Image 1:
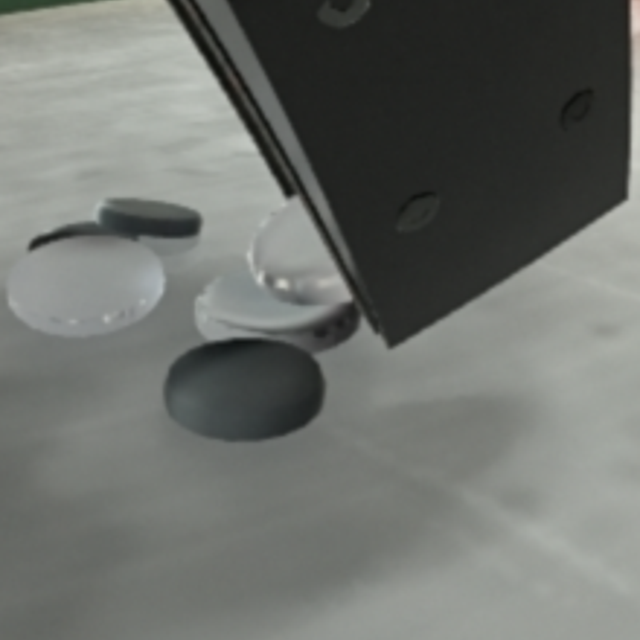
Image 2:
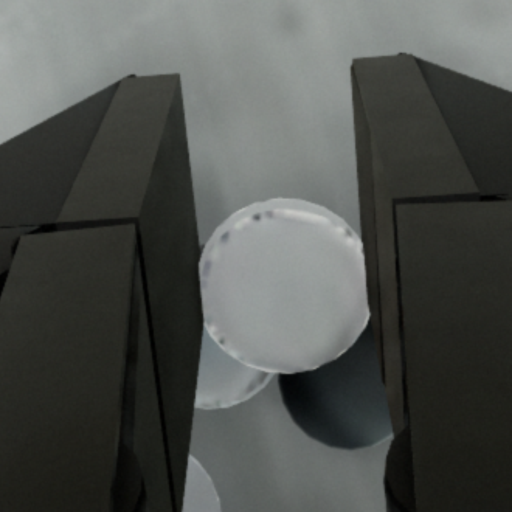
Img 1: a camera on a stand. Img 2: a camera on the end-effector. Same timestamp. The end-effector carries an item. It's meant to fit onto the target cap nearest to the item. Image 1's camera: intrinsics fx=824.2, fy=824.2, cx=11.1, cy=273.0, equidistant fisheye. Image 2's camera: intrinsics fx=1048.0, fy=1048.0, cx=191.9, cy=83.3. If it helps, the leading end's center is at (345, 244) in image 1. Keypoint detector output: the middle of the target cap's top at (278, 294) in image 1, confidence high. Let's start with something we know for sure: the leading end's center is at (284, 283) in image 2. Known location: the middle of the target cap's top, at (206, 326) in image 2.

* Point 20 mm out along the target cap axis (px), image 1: (271, 120)
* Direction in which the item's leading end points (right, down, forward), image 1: [0.47, 0.79, 0.39]
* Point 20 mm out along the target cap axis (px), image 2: (178, 339)
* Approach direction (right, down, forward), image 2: [0.15, 0.16, 0.98]
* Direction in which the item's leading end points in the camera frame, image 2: [0.04, -0.17, 0.99]
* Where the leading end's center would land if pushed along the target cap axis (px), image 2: (289, 280)
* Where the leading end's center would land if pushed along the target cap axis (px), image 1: (343, 330)

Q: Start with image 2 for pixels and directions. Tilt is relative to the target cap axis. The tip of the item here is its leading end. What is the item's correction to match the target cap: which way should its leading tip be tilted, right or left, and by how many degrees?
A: Right, 6 degrees

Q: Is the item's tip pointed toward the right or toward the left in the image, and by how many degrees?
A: Toward the left, 6°

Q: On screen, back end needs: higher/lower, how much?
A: Higher, 19°

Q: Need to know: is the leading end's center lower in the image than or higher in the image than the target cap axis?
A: Higher

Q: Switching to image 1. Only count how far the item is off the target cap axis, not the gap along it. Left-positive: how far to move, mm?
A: 7.2 mm

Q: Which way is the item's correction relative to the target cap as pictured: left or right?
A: Left
